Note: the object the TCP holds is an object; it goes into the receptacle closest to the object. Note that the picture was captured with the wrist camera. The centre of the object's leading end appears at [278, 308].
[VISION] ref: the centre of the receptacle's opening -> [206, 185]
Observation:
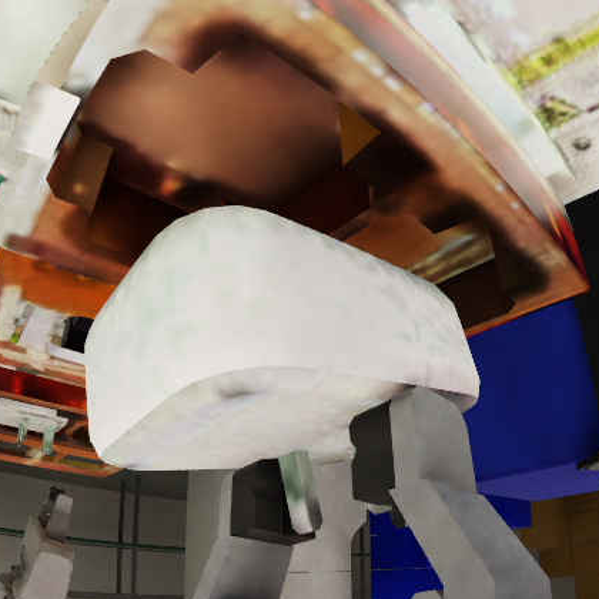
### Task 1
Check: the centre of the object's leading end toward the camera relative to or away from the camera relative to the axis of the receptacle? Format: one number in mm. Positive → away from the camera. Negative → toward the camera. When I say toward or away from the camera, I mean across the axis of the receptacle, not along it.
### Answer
-8
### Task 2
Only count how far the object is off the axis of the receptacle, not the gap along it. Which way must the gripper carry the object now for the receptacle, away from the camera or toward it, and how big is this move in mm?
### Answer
Away from the camera, 8 mm.
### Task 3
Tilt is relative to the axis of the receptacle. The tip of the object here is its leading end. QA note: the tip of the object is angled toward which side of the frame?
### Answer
Left
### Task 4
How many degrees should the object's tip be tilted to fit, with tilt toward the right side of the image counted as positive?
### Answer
12°
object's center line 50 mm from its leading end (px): [326, 531]
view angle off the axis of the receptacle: 46 degrees
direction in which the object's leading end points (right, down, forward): [-0.21, -0.94, 0.28]
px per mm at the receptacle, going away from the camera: 2.4
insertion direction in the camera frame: [-0.01, -0.95, 0.31]
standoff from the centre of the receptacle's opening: 45 mm
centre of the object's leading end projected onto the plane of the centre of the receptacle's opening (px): [283, 171]
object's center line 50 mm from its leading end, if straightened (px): [275, 535]
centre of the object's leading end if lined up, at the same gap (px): [187, 320]
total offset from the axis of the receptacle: 23 mm
